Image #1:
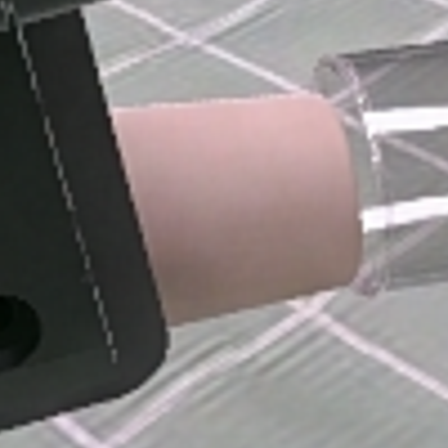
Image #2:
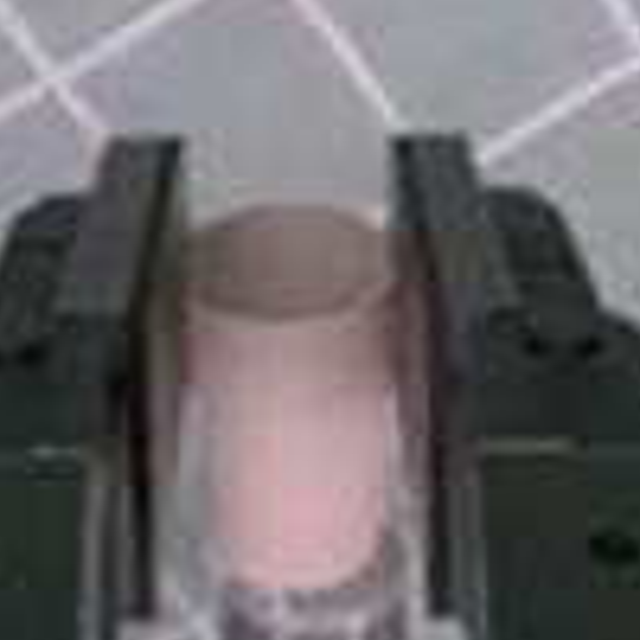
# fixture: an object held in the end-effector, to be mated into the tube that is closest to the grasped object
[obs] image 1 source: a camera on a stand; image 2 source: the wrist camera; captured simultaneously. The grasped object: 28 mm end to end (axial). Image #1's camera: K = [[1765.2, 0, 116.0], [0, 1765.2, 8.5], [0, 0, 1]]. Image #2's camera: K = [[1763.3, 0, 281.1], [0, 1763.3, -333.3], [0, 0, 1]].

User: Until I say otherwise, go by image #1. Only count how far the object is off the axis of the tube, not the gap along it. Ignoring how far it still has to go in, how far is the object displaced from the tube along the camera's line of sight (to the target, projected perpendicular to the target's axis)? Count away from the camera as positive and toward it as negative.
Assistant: -1.6 mm
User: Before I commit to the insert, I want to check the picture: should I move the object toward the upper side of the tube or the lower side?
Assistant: Move it toward the upper side in the picture.
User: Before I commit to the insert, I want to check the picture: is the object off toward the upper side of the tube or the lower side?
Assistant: It's off toward the lower side in the picture.
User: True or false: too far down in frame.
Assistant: True
